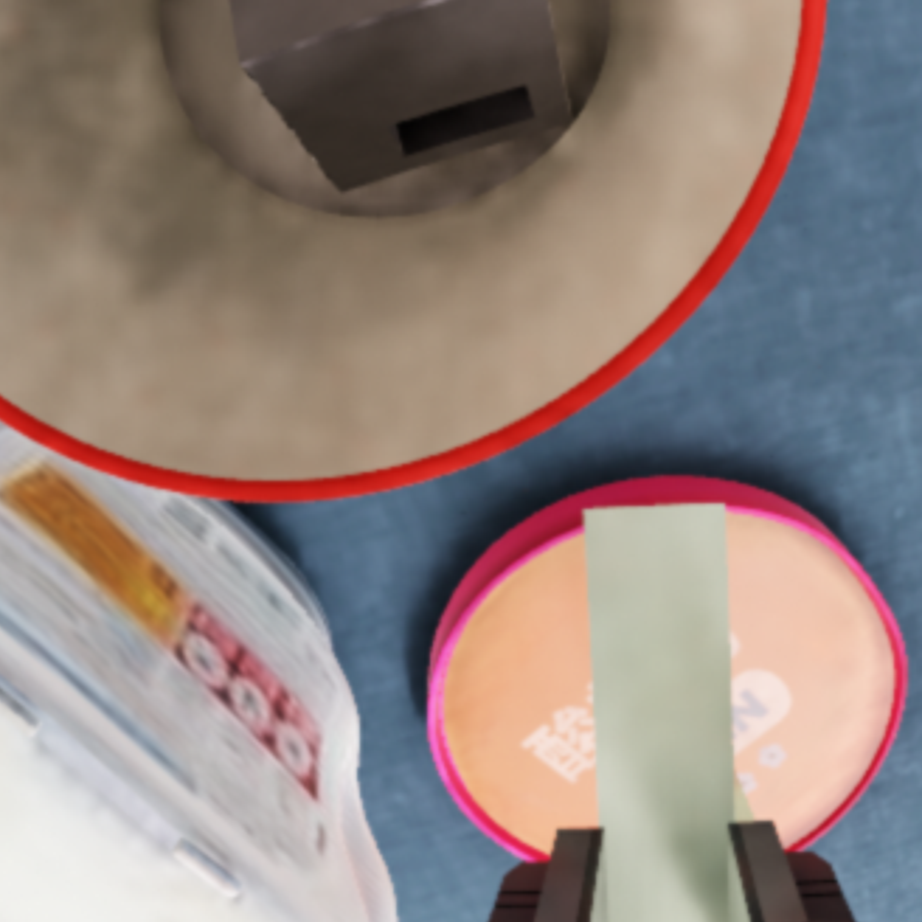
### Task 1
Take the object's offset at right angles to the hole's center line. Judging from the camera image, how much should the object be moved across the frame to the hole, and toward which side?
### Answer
12.3 mm toward the left
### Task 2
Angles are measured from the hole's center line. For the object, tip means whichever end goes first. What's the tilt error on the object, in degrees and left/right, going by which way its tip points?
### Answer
13° right
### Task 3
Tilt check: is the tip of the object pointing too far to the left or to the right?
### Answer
right
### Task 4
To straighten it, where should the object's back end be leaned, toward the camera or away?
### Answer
It should be leaned toward the camera.
